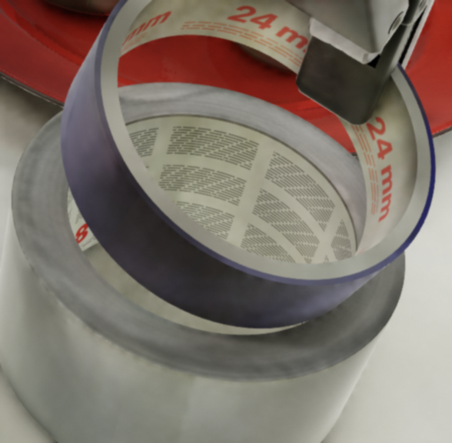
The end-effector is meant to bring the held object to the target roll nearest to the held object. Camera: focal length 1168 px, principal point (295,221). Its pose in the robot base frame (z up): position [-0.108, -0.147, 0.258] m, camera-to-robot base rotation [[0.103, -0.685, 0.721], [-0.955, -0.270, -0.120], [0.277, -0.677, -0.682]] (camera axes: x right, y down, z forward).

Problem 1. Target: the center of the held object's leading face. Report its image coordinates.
(232,164)

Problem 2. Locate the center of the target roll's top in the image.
(217,215)

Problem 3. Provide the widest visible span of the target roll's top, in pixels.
404

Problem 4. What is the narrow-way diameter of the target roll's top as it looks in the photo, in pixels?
282

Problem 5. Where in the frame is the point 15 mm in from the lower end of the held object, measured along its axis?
(257,134)

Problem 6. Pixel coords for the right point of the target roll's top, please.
(407,279)

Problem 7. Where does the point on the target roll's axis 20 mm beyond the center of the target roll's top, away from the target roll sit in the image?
(236,159)

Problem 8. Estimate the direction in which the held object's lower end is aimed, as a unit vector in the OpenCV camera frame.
[-0.45, 0.44, 0.78]

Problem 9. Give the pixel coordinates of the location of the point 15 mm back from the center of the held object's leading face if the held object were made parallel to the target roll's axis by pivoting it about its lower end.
(247,120)

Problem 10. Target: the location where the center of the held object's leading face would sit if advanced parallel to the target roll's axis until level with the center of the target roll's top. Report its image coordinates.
(215,212)

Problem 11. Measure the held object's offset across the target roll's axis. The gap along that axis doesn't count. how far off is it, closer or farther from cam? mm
farther, 0.9 mm

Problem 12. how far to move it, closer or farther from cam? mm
closer, 0.9 mm

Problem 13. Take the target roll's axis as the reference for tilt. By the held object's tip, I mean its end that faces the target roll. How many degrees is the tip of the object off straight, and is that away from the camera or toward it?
12°, away from the camera

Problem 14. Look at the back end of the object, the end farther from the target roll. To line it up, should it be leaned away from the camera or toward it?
Away

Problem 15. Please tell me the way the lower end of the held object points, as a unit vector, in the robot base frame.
[0.21, 0.21, -0.95]

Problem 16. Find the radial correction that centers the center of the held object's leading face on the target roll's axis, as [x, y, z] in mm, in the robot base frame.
[-0.9, -0.5, 0.0]

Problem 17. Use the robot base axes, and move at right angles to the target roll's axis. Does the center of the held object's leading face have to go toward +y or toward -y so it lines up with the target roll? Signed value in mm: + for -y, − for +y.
0.5

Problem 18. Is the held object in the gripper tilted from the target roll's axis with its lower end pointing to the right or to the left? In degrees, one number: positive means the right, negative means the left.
-13

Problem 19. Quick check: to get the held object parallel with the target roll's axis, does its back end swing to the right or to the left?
left

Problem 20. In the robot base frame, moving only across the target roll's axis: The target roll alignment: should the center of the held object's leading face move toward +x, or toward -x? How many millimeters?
0.9 mm -x
